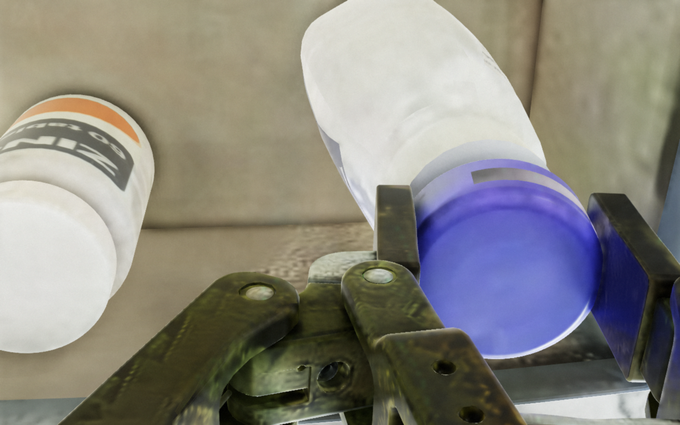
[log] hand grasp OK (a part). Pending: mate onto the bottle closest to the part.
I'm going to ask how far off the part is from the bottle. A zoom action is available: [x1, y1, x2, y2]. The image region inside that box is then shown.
[330, 110, 630, 410]
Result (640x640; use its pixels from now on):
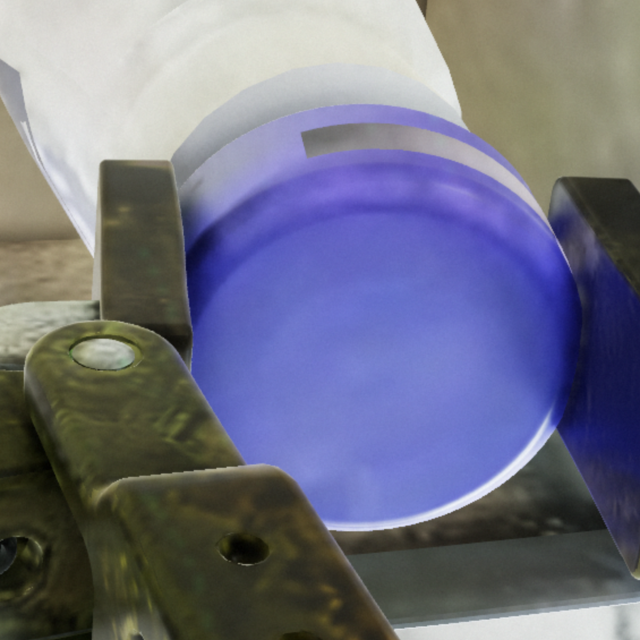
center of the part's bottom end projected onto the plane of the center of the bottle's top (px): (327, 255)
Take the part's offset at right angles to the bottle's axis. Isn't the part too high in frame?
No
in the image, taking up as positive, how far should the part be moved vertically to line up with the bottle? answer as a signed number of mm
+3 mm
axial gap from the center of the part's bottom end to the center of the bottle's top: 6 mm
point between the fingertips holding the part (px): (349, 251)
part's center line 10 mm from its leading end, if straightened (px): (375, 323)
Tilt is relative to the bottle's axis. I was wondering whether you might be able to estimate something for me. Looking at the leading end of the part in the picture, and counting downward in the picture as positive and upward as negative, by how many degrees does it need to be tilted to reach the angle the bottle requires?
+4°
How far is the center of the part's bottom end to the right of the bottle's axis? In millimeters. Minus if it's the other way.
1
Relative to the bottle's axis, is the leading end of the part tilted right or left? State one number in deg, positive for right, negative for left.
9
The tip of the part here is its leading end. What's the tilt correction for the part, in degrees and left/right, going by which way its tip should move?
9° left
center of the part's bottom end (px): (344, 279)
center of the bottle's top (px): (320, 229)
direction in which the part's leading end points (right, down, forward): [0.04, -0.45, 0.89]
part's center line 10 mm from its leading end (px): (358, 330)
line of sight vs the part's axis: 30°
